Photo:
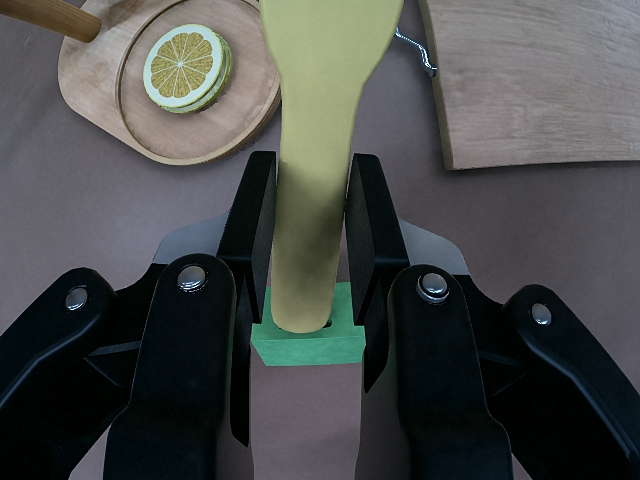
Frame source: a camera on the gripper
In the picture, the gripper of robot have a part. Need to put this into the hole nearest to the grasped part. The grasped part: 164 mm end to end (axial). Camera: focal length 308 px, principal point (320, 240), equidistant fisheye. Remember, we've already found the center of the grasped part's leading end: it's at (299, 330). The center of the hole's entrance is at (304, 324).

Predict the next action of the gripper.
Swing the part's rear end 10 degrees to the left and 4 degrees further from the camera, pivoting on its leading end. Shift the part 3 mm to the right and 4 mm further from the camera. Then slide it straight in.
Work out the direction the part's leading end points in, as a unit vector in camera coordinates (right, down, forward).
[-0.10, 0.70, 0.71]
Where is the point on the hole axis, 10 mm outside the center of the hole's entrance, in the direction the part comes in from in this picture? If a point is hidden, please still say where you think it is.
(301, 313)
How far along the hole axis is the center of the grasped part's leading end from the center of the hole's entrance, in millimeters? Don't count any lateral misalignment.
3 mm
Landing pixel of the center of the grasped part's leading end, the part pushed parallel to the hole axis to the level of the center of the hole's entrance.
(300, 333)
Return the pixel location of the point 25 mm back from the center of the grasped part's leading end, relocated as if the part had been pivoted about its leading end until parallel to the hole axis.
(289, 299)
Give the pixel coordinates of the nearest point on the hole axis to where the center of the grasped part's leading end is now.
(304, 321)
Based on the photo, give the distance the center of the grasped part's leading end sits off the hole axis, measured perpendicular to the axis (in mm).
5
